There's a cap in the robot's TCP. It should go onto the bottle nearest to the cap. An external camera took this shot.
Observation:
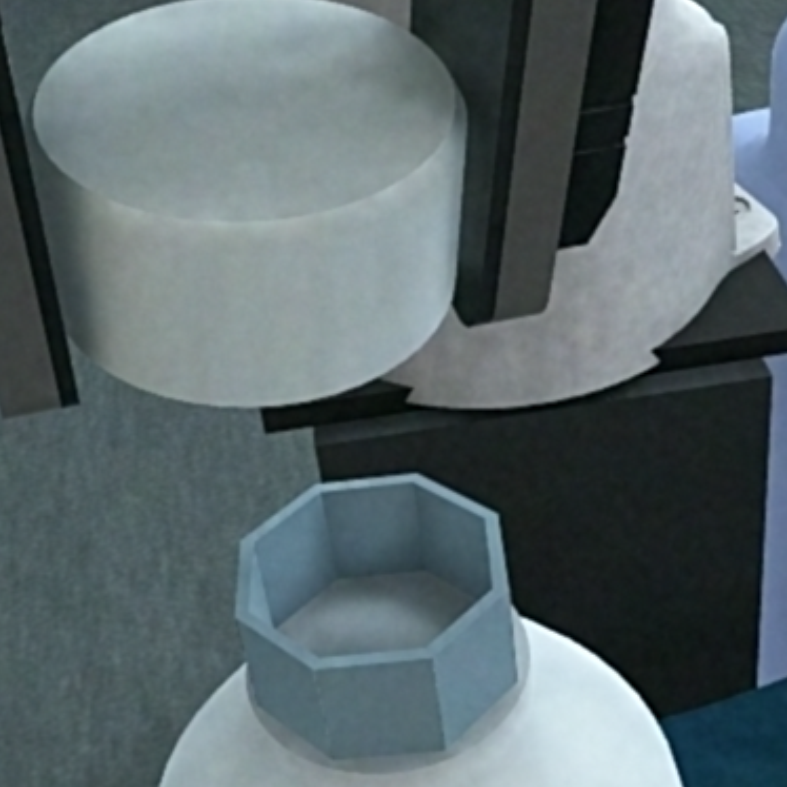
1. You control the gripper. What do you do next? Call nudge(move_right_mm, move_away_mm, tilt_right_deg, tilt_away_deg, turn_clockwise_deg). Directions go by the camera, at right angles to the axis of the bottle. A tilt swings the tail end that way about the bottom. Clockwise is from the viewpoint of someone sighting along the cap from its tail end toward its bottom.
nudge(5.5, 0.8, -7, 9, 0)
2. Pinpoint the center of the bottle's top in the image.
[368, 564]
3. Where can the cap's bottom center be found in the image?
[253, 266]
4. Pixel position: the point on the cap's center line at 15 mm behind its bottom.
[246, 122]
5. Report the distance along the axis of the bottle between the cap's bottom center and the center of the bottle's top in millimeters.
38.7 mm
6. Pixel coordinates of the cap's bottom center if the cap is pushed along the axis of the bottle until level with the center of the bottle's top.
[317, 579]
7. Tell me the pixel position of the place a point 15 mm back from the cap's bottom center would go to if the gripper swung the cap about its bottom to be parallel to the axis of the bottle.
[221, 112]
